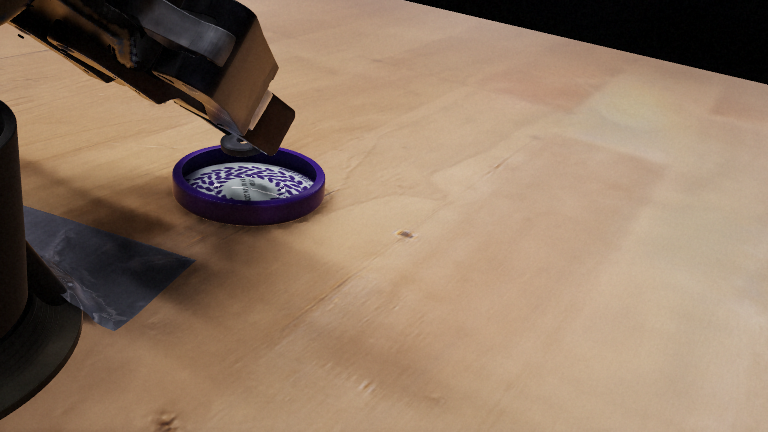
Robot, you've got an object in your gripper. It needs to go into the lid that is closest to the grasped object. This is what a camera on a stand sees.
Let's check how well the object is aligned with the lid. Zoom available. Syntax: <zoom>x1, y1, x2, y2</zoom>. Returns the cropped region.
<zoom>110, 60, 360, 310</zoom>
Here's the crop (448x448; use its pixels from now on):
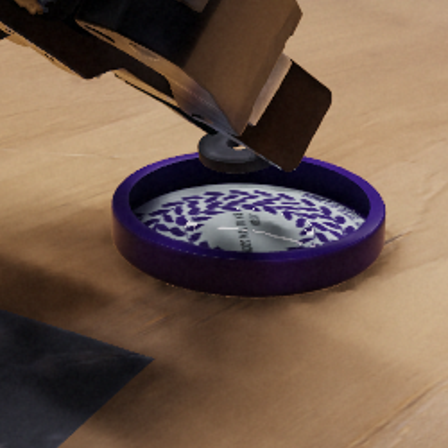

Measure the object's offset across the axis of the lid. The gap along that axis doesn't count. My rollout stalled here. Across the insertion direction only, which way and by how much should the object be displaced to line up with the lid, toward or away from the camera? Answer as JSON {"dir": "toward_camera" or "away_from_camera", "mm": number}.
{"dir": "away_from_camera", "mm": 4}

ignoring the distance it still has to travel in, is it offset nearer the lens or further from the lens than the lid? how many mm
nearer the lens, 4 mm

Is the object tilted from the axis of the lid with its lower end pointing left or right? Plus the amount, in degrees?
Right, 8°

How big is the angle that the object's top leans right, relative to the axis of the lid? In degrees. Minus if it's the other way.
-8

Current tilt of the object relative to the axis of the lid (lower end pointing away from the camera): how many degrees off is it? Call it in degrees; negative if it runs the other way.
5

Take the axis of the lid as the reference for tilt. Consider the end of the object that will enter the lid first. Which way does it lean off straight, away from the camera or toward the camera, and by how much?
Away from the camera, 5°

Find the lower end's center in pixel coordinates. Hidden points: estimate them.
(242, 152)

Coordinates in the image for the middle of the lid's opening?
(251, 200)

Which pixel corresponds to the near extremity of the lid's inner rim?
(250, 254)

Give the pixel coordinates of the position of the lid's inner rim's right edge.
(370, 205)

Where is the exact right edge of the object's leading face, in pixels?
(286, 149)

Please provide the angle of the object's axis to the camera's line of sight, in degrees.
63°

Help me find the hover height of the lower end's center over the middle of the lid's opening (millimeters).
14 mm

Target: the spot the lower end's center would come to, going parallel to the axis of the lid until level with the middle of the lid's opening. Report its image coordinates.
(241, 206)

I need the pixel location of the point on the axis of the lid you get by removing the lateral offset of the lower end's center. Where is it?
(253, 147)
